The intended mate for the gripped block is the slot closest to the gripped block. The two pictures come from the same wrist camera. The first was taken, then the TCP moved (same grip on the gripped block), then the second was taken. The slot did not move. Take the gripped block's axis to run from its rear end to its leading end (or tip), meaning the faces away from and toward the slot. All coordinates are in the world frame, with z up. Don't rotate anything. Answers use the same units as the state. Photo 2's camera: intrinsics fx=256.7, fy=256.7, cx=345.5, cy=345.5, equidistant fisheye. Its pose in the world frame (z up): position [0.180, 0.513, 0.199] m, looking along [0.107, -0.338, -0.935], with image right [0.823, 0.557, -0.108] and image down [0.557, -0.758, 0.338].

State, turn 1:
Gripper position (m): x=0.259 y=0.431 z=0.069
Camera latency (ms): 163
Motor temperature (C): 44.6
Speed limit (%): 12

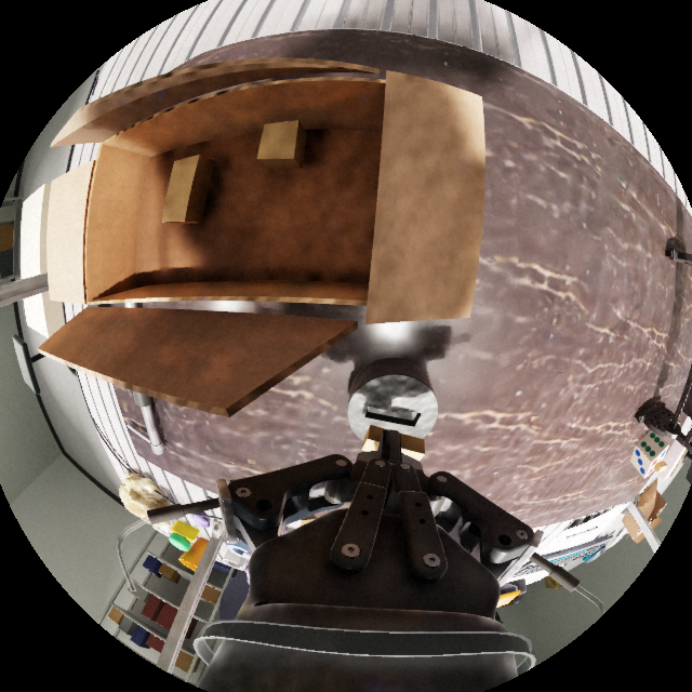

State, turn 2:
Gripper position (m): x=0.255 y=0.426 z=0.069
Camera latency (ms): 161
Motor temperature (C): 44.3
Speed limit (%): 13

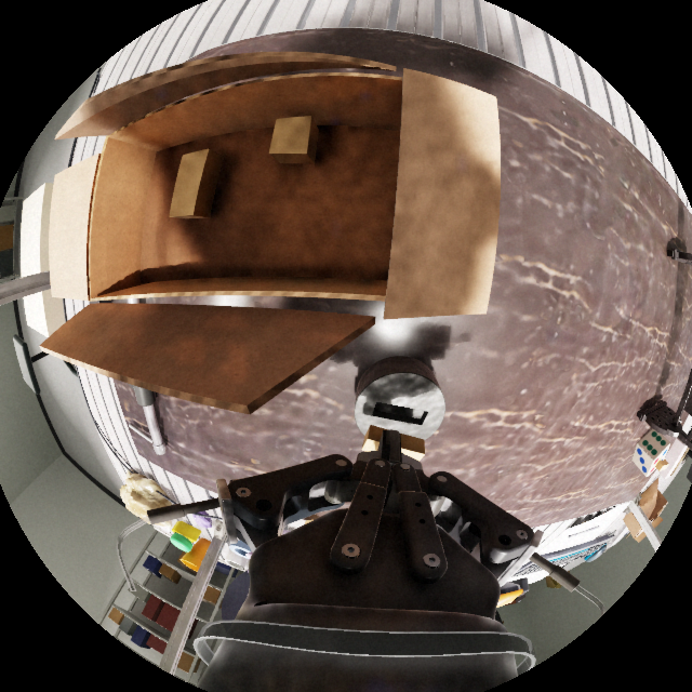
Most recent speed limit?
13%
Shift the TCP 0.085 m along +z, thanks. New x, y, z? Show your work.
Now at x=0.255 y=0.426 z=0.069
Move by x=0.000 y=0.000 z=0.085
x: 0.255 + 0.000 = 0.255
y: 0.426 + 0.000 = 0.426
z: 0.069 + 0.085 = 0.154
Final answer: x=0.255 y=0.426 z=0.154
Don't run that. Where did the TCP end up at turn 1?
x=0.259 y=0.431 z=0.069
